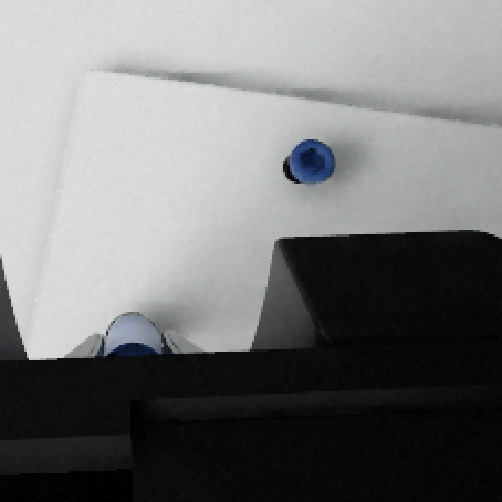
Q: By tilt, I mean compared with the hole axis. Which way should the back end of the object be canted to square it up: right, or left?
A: It should be canted left.
